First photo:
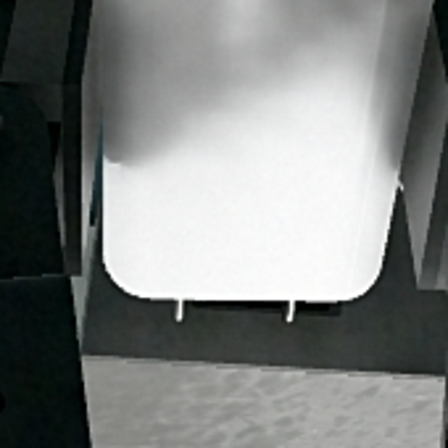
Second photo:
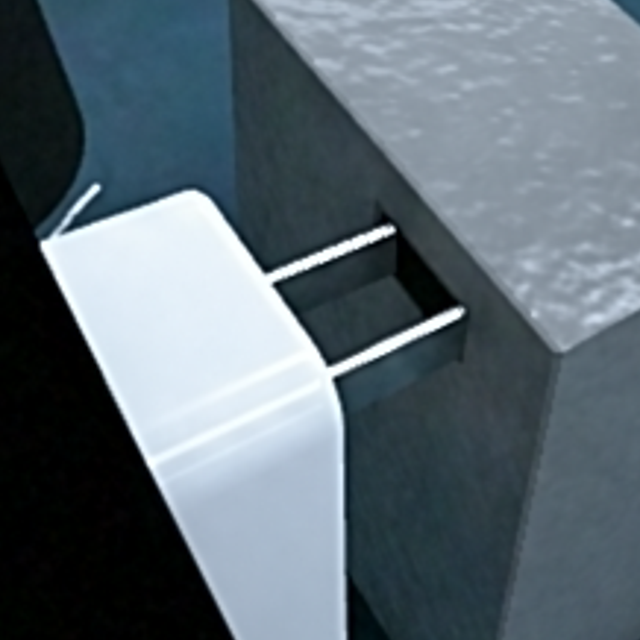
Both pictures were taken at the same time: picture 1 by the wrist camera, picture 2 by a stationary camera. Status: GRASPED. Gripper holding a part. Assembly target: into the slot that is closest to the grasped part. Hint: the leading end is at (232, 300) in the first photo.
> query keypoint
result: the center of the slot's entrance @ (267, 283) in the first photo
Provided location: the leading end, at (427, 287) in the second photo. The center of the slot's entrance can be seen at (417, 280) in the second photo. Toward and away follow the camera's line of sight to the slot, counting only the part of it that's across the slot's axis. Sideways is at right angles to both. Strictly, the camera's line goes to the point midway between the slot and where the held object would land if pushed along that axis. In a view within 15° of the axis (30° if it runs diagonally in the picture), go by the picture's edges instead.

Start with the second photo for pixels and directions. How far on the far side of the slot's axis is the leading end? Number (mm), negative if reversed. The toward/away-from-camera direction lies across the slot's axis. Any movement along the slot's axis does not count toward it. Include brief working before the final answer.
The second photo: leading end at (427, 287), slot at (417, 280)
The first photo: leading end at (232, 300), slot at (267, 283)
Let g be the gap along the axis, d the offset away from the second photo's camera, and s the offset downward in the second photo
s ≈ 1.1 mm
In the second photo it looks -0.6 mm out along the axis: 0.93 g + 0.38 d = -0.6
In the first photo it looks -3.8 mm across the axis (right is positive): 0.54 d - 0.84 s = -3.8
Solving: g = 1.5 mm, d = -5.3 mm
Final answer: -5.3
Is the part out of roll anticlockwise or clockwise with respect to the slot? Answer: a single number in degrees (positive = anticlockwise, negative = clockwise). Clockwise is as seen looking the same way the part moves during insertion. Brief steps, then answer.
Across its leading end, its midline runs from (390, 243) to (467, 335)
Matched to the slot, that would run from (390, 239) to (467, 338)
So it's rolled about 4° anticlockwise
Final answer: 4
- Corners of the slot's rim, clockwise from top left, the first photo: (206, 255), (329, 262), (330, 312), (203, 304)
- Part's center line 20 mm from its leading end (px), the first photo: (243, 191)
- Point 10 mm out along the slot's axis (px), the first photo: (271, 231)
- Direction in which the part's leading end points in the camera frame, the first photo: [-0.05, 0.74, 0.67]
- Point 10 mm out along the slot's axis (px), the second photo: (326, 322)
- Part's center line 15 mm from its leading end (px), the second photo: (278, 354)
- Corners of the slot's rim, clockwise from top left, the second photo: (381, 209), (461, 306), (455, 353), (378, 256)
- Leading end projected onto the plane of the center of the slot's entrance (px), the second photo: (442, 280)
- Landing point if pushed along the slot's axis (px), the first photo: (232, 308)
